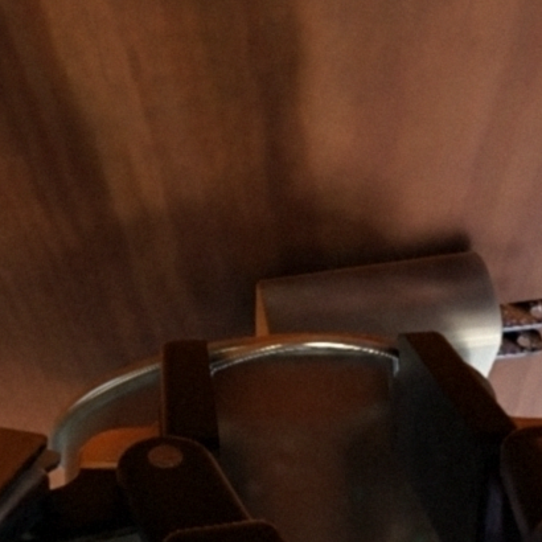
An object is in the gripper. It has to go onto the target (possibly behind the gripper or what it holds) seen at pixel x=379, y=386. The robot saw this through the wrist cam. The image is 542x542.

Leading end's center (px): (265, 431)
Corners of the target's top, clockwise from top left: (271, 368), (505, 338), (478, 403), (269, 428)
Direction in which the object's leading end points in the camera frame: [-0.02, -0.88, 0.48]
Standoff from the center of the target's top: 6.0 mm
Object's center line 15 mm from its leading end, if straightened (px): (276, 495)
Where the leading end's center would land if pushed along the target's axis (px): (260, 407)

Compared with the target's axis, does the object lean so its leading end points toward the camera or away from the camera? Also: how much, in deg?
3 degrees toward

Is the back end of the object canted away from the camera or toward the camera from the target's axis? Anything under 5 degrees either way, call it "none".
none

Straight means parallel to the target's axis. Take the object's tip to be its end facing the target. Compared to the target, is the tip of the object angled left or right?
Right.
